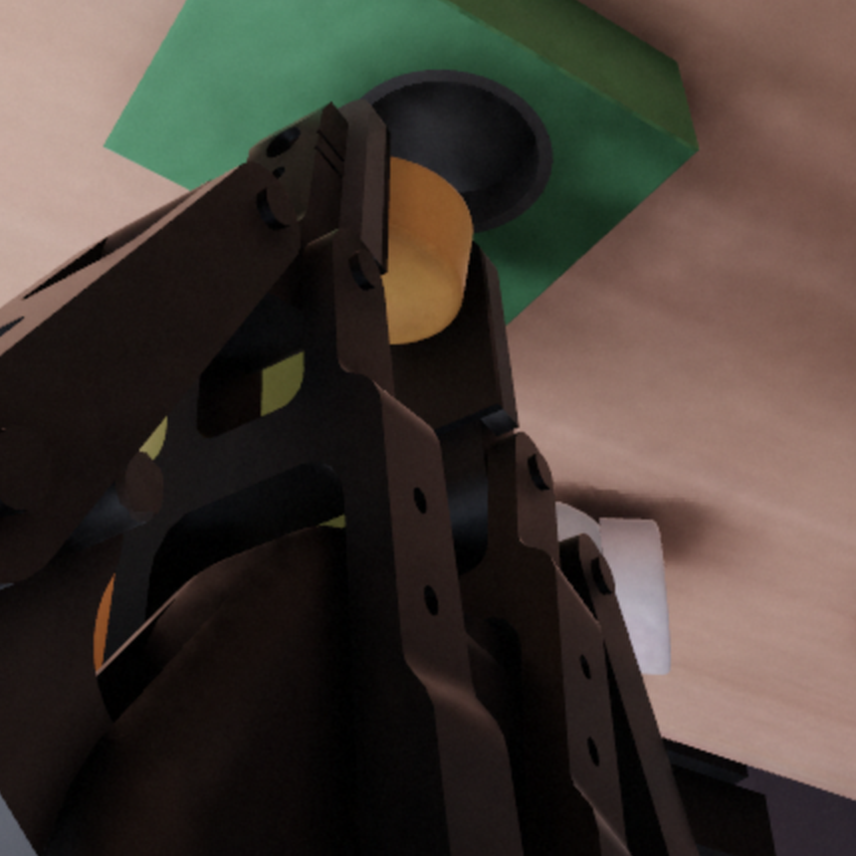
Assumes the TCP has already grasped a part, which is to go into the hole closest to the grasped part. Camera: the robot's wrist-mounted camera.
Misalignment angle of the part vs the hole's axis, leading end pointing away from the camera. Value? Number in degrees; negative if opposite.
-3
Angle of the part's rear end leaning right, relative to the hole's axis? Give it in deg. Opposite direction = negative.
-3
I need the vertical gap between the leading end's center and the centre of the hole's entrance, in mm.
16.3 mm
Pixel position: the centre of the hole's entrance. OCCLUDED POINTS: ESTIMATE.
(444, 157)
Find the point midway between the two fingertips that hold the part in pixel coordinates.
(384, 229)
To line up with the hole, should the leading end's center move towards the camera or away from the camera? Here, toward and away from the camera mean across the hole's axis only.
towards
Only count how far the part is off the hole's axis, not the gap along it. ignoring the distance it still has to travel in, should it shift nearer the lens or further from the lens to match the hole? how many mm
nearer the lens, 1.4 mm
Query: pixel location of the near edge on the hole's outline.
(456, 82)
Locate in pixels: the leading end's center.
(386, 215)
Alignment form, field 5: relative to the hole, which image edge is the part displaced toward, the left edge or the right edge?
Left edge
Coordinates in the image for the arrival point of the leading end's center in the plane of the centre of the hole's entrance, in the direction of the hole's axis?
(397, 156)
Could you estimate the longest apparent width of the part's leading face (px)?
174 px
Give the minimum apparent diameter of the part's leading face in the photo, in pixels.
119 px
